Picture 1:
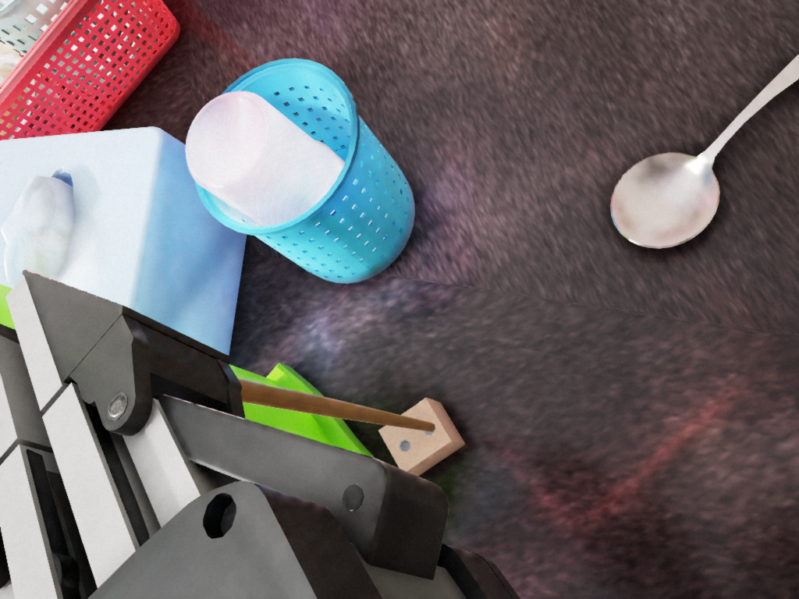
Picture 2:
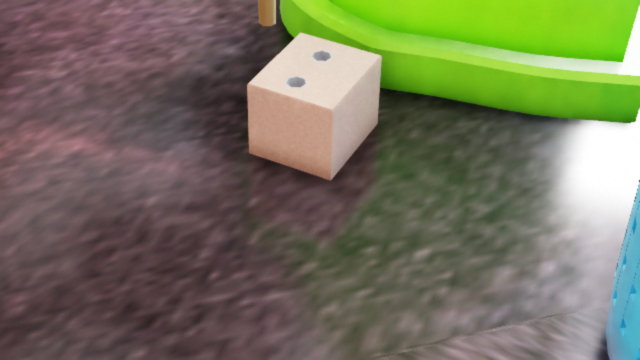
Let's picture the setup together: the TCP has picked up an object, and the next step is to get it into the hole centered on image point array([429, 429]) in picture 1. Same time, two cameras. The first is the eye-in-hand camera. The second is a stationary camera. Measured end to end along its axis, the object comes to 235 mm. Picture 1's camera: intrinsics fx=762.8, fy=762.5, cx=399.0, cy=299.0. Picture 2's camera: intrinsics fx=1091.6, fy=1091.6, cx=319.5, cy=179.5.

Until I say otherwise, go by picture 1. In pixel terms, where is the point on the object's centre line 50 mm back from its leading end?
[391, 419]
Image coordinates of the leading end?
[431, 427]
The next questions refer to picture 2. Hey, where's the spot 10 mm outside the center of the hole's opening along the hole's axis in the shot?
[296, 51]
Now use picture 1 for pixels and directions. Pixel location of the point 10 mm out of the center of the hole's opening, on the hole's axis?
[422, 427]
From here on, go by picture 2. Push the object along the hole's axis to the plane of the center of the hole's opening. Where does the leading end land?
[268, 88]
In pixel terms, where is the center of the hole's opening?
[296, 82]
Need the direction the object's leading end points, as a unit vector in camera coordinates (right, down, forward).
[-0.02, 0.79, 0.61]
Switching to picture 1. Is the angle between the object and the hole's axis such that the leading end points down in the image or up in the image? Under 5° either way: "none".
none
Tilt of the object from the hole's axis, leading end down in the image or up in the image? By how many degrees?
Up, 1°
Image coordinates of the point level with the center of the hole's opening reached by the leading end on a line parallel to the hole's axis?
[444, 430]
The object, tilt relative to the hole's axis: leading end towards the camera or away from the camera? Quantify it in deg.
0°
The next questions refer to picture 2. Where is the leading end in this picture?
[267, 22]
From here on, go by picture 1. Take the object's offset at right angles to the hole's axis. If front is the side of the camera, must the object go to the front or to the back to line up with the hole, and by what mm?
To the back, 8 mm.
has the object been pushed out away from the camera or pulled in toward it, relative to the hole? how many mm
pulled in toward the camera, 8 mm
